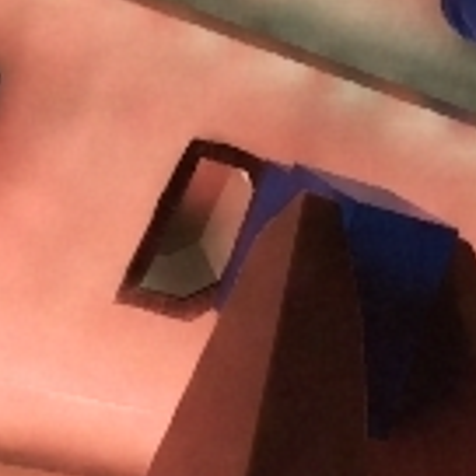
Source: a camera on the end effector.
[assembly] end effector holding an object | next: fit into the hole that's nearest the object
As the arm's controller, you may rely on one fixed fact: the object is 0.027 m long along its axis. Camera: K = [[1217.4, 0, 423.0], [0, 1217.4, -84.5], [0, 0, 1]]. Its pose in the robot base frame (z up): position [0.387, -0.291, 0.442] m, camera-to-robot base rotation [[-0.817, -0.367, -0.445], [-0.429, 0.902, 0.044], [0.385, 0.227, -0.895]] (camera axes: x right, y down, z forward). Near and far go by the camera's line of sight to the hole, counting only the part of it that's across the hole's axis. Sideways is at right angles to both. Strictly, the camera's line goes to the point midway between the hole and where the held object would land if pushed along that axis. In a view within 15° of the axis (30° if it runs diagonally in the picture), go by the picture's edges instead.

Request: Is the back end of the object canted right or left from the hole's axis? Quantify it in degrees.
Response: right, 9°

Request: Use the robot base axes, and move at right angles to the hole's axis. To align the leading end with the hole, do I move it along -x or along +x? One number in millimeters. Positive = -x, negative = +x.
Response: -1.4

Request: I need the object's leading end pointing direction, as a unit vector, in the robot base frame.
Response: [0.00, 0.19, -0.98]

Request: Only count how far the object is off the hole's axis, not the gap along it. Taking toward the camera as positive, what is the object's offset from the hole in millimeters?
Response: 3.5 mm

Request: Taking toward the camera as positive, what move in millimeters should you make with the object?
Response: -3.5 mm

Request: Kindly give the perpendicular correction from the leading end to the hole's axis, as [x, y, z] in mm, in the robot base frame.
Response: [1.4, 7.2, 0.0]

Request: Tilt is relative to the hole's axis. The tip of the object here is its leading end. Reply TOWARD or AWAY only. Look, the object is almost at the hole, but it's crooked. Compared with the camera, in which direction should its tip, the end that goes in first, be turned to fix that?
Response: TOWARD

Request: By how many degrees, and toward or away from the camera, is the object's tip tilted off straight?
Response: 7 degrees, away from the camera.
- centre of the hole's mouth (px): (205, 233)
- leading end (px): (272, 241)
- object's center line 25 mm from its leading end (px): (364, 315)
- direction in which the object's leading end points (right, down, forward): [-0.46, -0.05, 0.88]
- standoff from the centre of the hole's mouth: 15.3 mm
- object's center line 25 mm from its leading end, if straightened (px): (344, 362)
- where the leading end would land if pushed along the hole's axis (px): (239, 184)
